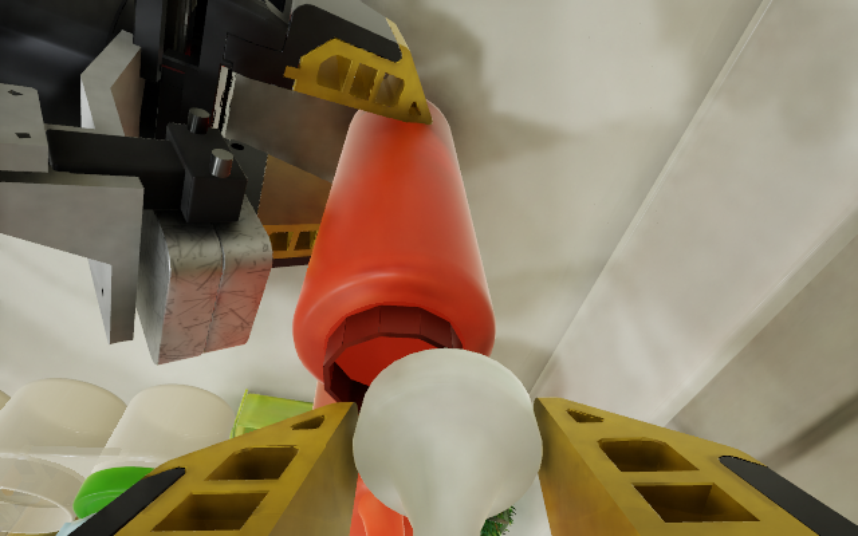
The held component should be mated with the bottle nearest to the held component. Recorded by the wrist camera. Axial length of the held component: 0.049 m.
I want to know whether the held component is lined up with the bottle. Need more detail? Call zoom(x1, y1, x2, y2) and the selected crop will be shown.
zoom(260, 176, 620, 536)
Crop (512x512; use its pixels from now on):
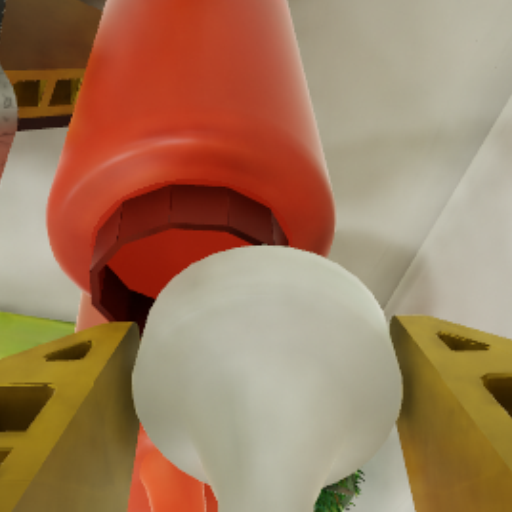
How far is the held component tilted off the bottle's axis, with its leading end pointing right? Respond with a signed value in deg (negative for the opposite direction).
5
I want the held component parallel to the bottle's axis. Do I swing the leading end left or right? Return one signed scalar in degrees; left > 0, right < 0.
5
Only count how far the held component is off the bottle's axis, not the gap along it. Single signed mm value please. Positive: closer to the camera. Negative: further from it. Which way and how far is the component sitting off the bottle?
-5.4
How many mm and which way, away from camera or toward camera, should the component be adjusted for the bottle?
5.4 mm toward the camera.
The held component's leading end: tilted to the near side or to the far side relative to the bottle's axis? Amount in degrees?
far side, 18°
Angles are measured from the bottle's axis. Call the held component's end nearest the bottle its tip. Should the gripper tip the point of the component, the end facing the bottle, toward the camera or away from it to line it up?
Toward the camera
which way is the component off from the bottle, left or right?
right
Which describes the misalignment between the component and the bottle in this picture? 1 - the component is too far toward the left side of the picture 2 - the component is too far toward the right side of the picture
2
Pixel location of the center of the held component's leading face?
[265, 345]
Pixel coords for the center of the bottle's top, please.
[191, 293]
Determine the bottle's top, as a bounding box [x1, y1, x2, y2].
[88, 224, 291, 348]
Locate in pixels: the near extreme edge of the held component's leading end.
[268, 240]
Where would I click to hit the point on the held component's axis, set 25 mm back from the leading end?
[265, 482]
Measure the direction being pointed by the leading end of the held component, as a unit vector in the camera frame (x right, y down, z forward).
[0.04, -0.36, 0.93]
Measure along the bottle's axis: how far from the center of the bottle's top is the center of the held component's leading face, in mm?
7.1 mm
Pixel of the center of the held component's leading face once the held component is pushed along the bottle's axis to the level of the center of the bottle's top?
[262, 308]
